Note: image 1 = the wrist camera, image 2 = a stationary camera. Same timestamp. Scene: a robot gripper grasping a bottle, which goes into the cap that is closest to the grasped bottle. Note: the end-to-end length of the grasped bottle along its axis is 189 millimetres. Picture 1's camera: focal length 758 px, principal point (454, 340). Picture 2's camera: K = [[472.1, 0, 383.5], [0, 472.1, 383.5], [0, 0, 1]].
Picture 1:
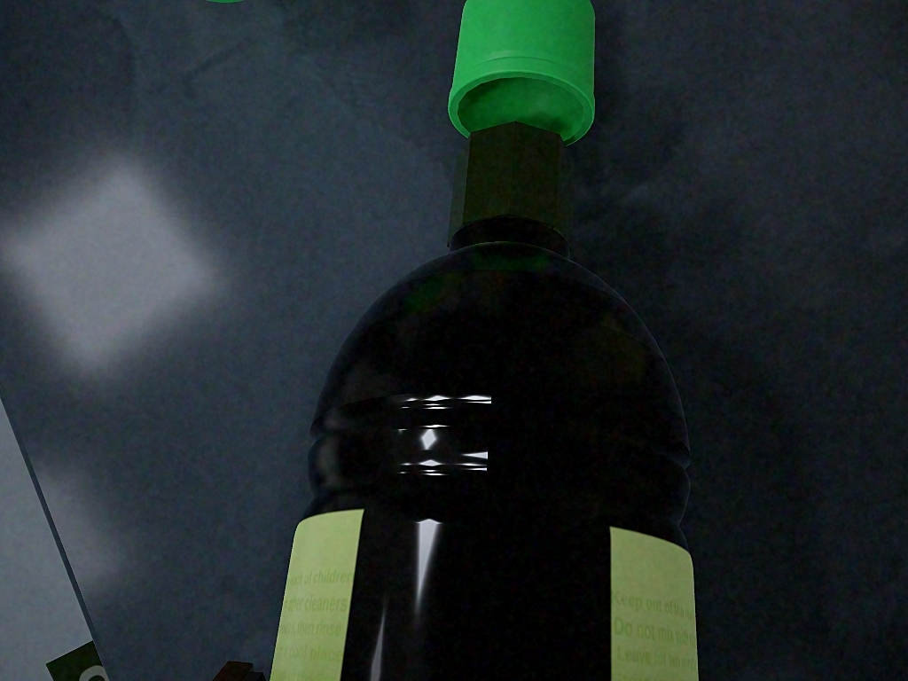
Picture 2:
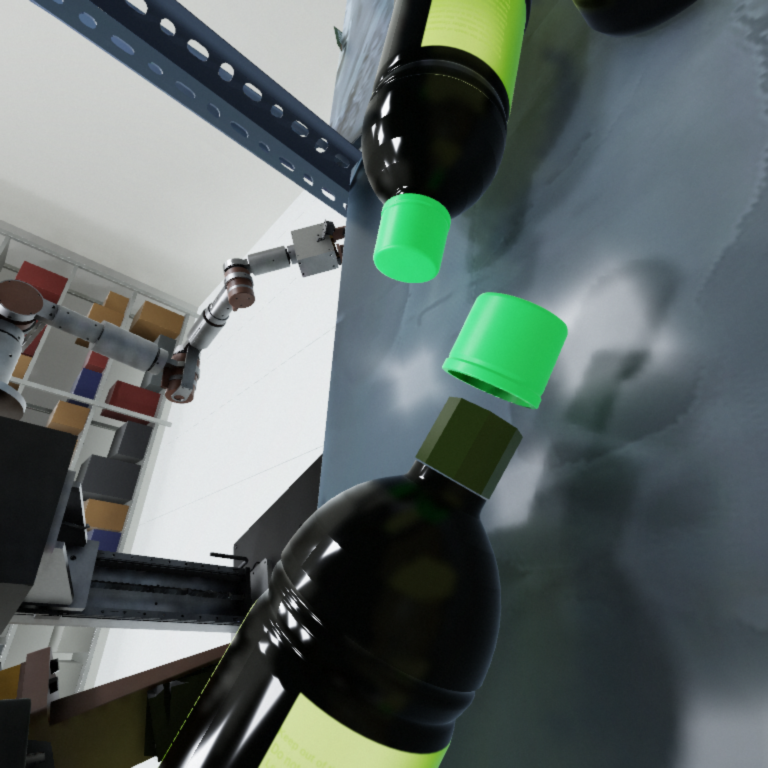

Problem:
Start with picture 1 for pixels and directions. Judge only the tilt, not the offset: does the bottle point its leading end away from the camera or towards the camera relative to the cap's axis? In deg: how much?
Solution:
7 degrees away
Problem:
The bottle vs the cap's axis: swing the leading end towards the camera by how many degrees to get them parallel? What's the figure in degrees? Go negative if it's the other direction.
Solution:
7
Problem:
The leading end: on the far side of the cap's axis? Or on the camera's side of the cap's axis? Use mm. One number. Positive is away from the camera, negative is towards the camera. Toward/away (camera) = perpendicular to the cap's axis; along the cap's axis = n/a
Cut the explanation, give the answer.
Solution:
4.7
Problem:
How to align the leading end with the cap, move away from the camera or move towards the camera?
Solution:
Towards
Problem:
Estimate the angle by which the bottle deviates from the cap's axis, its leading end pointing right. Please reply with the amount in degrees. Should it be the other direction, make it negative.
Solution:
-1
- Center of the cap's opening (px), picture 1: (520, 116)
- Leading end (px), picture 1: (515, 160)
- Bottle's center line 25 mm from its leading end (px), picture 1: (508, 264)
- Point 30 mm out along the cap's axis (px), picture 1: (509, 249)
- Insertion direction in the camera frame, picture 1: [0.10, -0.96, 0.28]
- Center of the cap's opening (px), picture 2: (488, 388)
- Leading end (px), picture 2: (485, 416)
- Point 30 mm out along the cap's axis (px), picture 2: (446, 480)
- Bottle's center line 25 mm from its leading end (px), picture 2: (446, 488)
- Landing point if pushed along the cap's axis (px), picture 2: (496, 393)
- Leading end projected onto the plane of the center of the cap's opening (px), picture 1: (517, 128)
